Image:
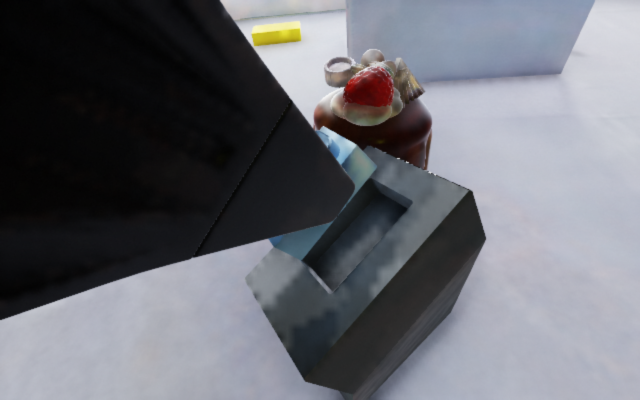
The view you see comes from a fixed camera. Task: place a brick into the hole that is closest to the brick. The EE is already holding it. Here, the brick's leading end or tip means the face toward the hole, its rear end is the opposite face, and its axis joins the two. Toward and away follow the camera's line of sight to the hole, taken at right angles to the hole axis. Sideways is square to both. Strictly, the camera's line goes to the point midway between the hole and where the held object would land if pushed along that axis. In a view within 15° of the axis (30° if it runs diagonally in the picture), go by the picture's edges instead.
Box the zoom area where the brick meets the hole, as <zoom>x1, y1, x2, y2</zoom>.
<zoom>180, 80, 420, 320</zoom>
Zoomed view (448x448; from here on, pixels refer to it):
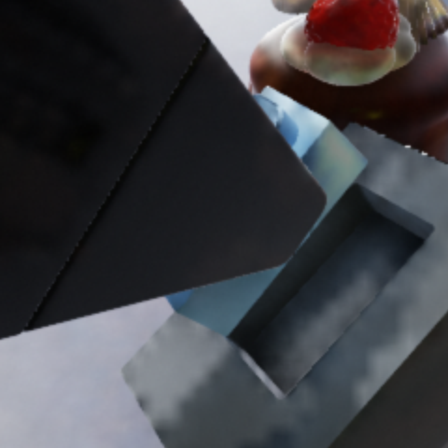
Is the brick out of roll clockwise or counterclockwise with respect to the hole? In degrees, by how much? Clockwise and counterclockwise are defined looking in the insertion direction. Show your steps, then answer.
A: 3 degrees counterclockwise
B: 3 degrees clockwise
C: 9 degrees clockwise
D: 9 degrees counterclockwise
Across its leading end, its midline runs from (201, 306) to (335, 140)
Matched to the hole, that would run from (204, 309) to (331, 138)
So it's rolled about 3° clockwise
So: B
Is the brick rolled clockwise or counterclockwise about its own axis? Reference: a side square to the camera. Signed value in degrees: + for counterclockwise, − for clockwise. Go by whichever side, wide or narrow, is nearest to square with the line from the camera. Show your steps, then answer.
Across its leading end, its midline runs from (201, 306) to (335, 140)
Square to the camera, that would run from (205, 310) to (330, 137)
So it's rolled about 4° clockwise
So: -4
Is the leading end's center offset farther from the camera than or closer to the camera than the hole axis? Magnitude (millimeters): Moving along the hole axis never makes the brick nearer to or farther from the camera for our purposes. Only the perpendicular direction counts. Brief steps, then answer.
Leading end at (267, 224), hole at (321, 281)
Gap along the axis ≈ 12.0 mm
Pushed straight in, it lands at (303, 264)
Its miss has a component of 24.9 px farther from the camera
Scale that way ≈ 4.83 px/mm
Offset = 24.9 / 4.83 = 5.2 mm
So: 5.2 mm farther
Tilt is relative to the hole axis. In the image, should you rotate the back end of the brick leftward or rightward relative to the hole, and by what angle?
Rightward, 8°
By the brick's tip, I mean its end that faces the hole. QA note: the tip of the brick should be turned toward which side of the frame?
Left
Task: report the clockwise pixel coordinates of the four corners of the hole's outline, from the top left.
(354, 181), (437, 227), (281, 402), (218, 330)
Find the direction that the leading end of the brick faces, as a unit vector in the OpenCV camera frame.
[0.60, 0.43, 0.68]
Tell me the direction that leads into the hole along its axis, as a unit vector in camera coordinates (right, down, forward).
[0.50, 0.54, 0.68]
